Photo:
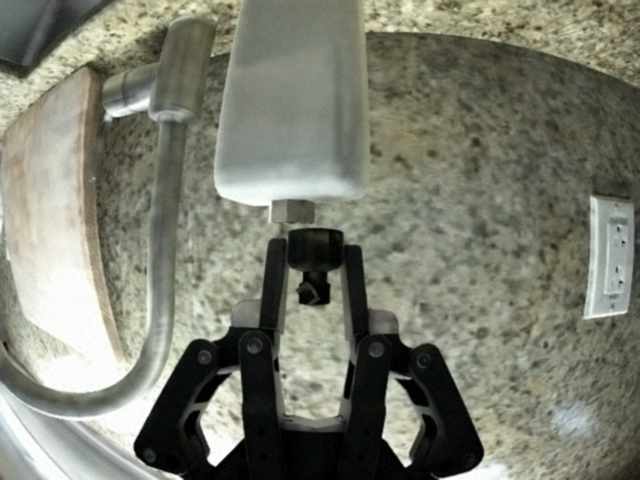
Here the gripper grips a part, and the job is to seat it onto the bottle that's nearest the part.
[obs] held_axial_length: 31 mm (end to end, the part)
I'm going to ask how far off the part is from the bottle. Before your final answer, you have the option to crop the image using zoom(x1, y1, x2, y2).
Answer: zoom(250, 190, 410, 350)
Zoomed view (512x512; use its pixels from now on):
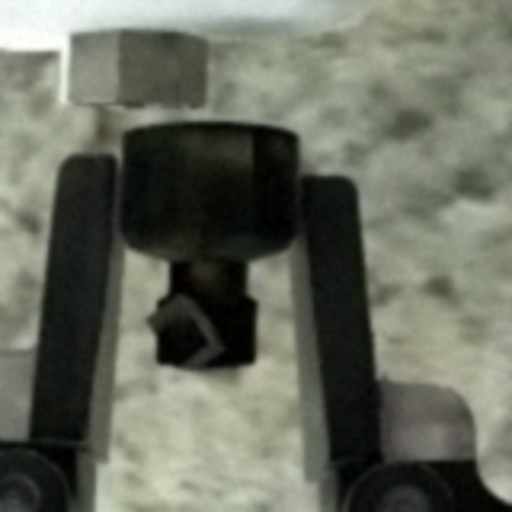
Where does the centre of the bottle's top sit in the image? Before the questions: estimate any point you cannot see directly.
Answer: [131, 105]
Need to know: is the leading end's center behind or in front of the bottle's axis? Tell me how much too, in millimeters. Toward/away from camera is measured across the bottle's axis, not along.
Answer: Can't tell exactly from this view: somewhere between 11.0 mm in front and 19.0 mm behind. A closer look or another angle would help.
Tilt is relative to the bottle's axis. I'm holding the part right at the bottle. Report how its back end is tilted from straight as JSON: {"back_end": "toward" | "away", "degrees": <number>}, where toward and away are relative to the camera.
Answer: {"back_end": "toward", "degrees": 7}
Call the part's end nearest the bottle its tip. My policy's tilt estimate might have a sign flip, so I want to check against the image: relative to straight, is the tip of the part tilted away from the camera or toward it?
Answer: The tip is tilted away from the camera.
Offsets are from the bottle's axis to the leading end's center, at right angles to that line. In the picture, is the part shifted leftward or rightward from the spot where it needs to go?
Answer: It's shifted rightward.
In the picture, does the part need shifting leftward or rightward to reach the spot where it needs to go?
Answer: It needs shifting leftward.
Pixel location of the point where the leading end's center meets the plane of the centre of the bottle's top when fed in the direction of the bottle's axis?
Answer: [212, 107]
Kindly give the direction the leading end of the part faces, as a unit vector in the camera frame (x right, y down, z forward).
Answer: [0.03, -1.00, 0.10]
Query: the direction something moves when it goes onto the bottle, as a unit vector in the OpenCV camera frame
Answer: [0.03, -1.00, -0.02]
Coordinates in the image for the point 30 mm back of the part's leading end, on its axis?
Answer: [205, 363]
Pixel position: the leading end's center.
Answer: [211, 134]
